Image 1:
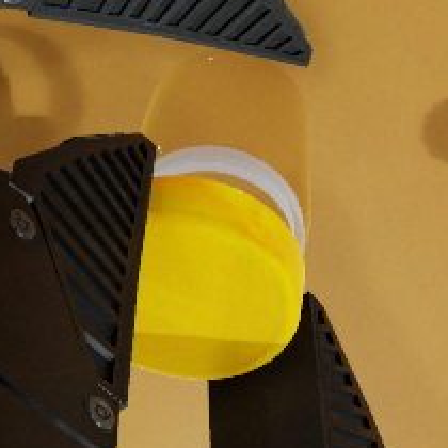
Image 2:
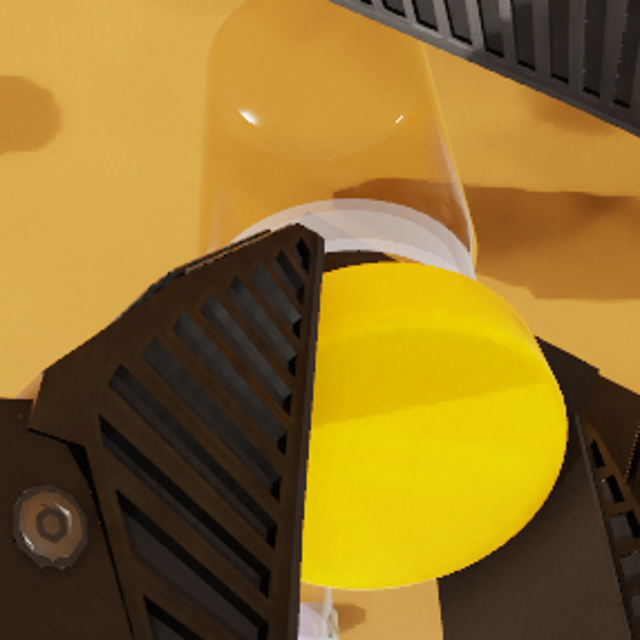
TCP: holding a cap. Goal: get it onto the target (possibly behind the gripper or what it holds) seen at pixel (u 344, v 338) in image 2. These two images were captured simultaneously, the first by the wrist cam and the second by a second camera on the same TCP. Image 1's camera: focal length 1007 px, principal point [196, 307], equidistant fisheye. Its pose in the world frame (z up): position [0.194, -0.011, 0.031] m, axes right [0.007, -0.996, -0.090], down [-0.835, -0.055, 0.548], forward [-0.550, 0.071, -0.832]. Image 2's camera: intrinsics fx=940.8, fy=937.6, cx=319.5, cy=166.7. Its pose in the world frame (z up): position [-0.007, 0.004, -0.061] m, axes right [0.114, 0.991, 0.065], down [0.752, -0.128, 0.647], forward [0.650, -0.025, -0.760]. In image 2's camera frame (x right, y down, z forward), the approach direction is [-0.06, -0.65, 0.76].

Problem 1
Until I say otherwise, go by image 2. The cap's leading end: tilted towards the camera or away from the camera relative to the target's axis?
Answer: Away

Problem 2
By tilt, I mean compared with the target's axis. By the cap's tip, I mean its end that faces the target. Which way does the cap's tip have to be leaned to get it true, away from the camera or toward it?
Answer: Toward

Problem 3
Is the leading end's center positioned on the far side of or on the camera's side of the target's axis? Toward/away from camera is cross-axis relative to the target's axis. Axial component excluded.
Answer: Far side

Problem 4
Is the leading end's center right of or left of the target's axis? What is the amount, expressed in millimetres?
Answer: Right, 2.8 mm

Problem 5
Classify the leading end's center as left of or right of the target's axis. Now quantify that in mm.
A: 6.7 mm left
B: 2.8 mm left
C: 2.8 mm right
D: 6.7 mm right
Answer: C

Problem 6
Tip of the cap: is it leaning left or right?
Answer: Left.

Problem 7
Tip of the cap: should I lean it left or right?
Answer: Right.

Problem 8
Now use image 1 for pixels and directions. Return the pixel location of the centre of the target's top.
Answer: [208, 248]

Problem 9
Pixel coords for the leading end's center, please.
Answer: [190, 261]

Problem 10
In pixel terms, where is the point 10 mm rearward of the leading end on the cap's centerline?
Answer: [181, 299]

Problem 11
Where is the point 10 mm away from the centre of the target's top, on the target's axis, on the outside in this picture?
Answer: [204, 274]

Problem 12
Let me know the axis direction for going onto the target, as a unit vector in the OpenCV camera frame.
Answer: [0.09, -0.55, 0.83]

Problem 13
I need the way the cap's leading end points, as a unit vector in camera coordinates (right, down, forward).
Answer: [0.16, -0.72, 0.68]

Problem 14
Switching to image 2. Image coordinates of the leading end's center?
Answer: [374, 401]

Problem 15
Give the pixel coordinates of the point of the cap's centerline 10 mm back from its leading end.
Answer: [387, 456]

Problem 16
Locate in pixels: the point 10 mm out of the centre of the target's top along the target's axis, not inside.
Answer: [351, 400]

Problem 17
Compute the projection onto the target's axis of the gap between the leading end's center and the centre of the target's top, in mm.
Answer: 9.1 mm

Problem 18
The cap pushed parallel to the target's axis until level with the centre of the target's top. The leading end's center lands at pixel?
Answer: [366, 345]

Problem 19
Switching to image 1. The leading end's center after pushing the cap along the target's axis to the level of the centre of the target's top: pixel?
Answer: [194, 238]

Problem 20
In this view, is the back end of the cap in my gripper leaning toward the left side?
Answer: Yes

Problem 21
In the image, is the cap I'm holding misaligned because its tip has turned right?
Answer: Yes
